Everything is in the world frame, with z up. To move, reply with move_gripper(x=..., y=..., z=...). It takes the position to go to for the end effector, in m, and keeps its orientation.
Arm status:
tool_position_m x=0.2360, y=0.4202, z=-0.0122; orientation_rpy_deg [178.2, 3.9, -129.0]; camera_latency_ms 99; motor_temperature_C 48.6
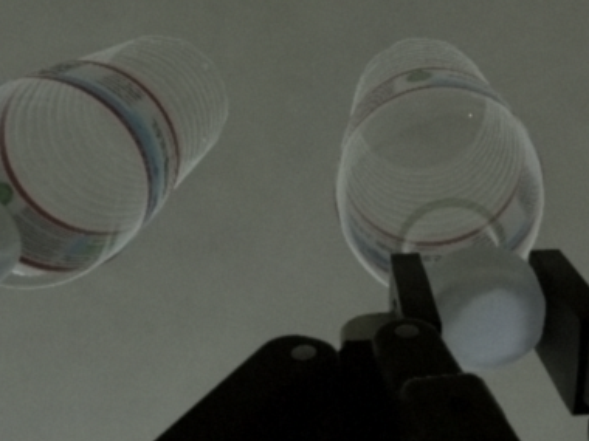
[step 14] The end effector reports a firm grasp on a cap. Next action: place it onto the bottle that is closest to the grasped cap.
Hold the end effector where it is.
move_gripper(x=0.2360, y=0.4202, z=-0.0122)
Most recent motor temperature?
48.6 C
